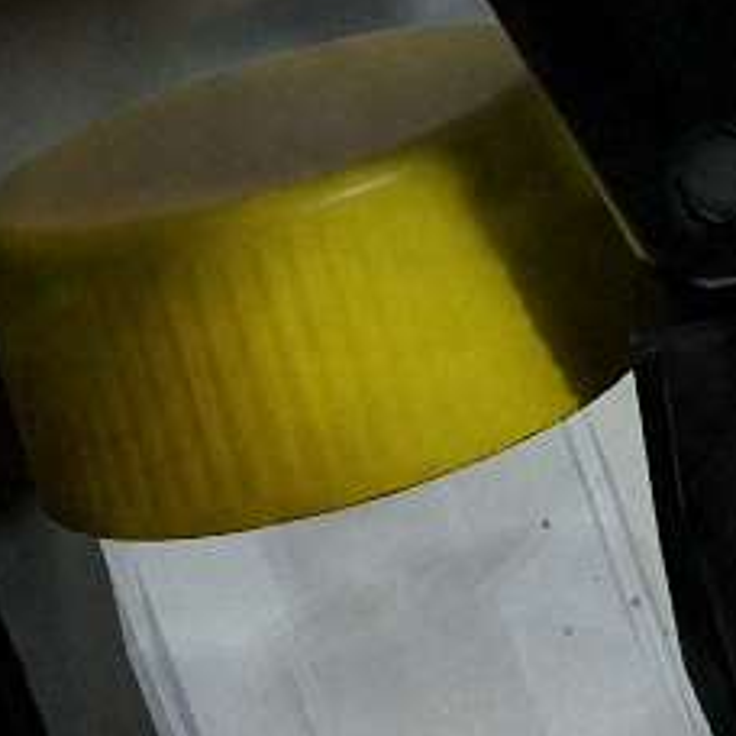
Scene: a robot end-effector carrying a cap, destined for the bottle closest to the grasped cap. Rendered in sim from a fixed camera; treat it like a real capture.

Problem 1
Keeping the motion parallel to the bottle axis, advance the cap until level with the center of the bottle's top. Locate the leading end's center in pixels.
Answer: (375, 476)
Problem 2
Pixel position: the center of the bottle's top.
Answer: (356, 513)
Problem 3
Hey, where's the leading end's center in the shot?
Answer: (352, 410)
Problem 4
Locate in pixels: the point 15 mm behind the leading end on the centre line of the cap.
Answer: (274, 153)
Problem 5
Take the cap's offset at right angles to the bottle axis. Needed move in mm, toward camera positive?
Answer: 3.4 mm
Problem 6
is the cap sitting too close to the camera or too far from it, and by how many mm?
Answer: too far from the camera, 3.4 mm
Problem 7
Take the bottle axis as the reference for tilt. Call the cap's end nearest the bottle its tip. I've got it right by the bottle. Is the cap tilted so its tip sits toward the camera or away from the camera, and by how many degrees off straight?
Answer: Tip toward the camera, 10°
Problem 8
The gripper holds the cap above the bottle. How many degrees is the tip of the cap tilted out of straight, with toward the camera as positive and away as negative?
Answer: +10°
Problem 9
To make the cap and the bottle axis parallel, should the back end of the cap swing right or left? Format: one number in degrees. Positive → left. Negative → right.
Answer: 2
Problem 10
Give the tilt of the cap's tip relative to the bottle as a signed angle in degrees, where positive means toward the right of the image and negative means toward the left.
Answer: -2°
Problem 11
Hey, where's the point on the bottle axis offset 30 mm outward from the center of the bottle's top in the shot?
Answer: (186, 28)
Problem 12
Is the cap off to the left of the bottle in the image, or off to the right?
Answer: It's off to the right.
